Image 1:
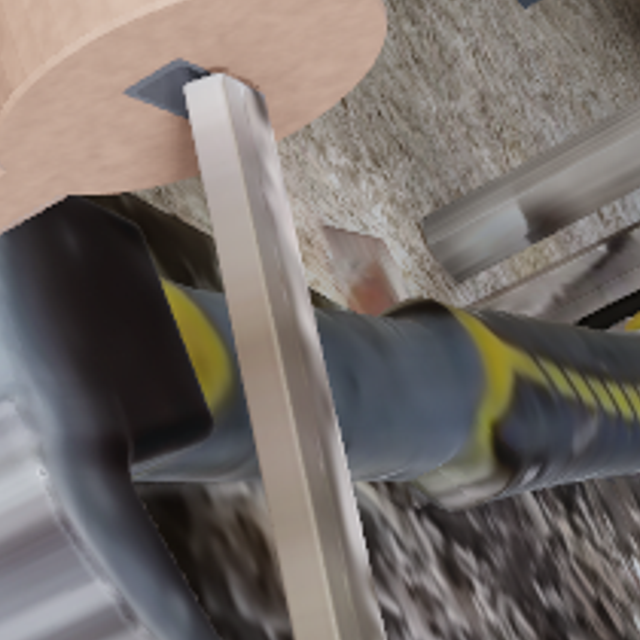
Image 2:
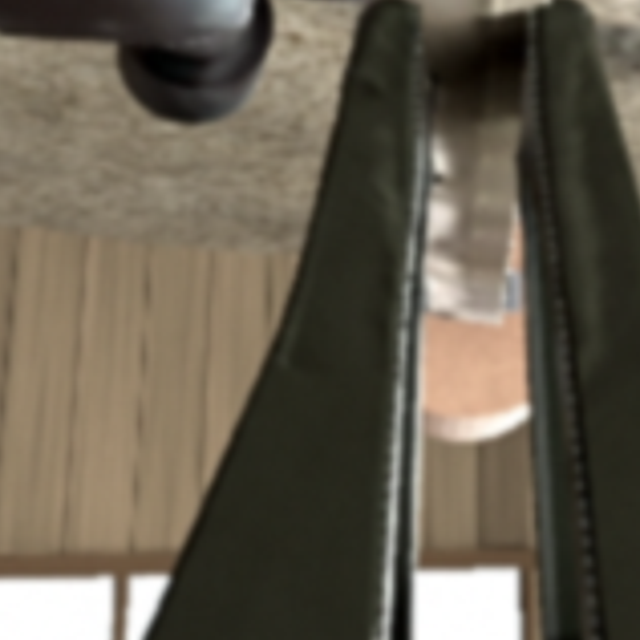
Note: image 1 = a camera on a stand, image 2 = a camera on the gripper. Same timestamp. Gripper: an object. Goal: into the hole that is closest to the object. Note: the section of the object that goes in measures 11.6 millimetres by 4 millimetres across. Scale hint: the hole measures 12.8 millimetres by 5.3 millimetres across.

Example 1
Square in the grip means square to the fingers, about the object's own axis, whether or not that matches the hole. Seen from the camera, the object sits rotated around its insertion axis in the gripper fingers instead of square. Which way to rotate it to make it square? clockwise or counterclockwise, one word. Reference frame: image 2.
counterclockwise
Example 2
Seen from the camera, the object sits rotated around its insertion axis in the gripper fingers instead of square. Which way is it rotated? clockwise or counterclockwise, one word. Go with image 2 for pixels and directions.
clockwise
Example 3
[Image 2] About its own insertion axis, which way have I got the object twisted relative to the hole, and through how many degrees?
Clockwise, through 6.7 degrees.
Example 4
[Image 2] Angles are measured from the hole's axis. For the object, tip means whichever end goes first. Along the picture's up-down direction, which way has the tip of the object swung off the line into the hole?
Downward
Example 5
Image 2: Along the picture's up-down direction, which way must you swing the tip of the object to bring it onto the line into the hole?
Upward
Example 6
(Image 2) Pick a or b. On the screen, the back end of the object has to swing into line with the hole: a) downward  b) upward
a
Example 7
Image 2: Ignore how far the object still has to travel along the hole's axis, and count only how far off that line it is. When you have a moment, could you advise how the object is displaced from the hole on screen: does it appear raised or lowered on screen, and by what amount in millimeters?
Lowered, 2.8 mm
